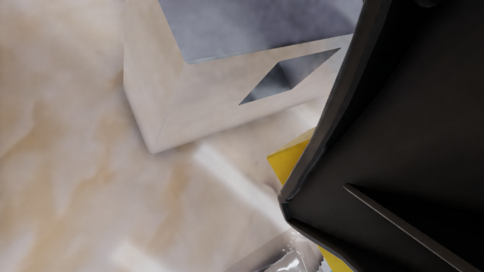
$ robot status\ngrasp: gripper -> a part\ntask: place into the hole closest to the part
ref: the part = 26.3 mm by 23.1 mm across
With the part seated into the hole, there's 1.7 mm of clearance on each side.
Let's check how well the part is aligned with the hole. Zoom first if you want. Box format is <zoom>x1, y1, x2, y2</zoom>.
<zoom>210, 40, 400, 230</zoom>
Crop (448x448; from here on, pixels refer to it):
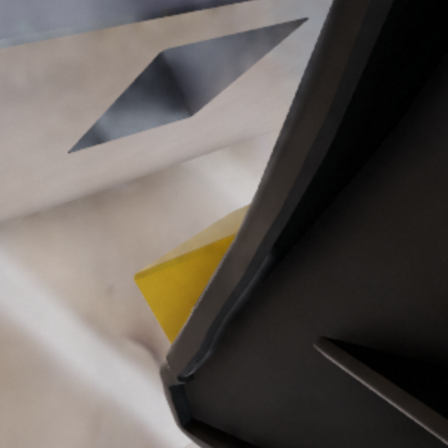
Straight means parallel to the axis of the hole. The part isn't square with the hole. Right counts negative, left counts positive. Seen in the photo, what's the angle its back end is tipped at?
-4°
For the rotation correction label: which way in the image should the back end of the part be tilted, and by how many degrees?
Left, 4°
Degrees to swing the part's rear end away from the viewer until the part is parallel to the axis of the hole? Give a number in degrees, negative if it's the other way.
-7
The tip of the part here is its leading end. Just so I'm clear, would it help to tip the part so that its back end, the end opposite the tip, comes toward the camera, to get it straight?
Yes
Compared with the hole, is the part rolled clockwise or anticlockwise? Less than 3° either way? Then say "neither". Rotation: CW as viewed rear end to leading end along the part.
neither
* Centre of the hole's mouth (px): (180, 90)
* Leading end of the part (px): (230, 222)
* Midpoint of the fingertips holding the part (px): (227, 292)
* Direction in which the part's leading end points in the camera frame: [-0.50, -0.86, 0.03]
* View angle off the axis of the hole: 75°
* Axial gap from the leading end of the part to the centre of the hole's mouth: 20 mm
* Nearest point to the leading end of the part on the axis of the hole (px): (241, 215)
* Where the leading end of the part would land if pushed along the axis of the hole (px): (170, 98)
